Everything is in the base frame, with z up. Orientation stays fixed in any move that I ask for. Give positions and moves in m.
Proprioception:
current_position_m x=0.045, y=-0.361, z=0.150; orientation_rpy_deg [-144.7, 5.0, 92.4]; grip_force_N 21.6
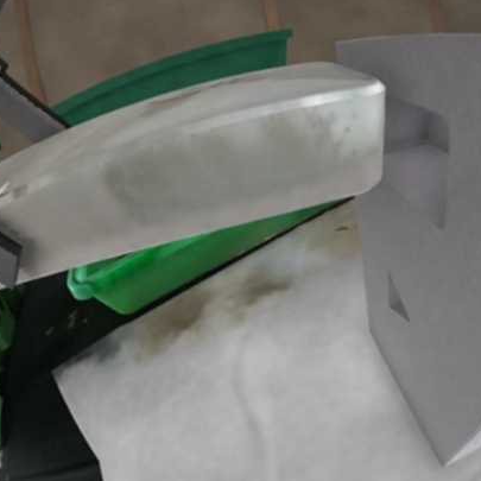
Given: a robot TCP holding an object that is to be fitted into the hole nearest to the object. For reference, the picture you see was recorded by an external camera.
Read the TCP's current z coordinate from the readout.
0.150 m

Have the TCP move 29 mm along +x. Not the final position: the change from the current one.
x=0.029, y=0.000, z=0.000
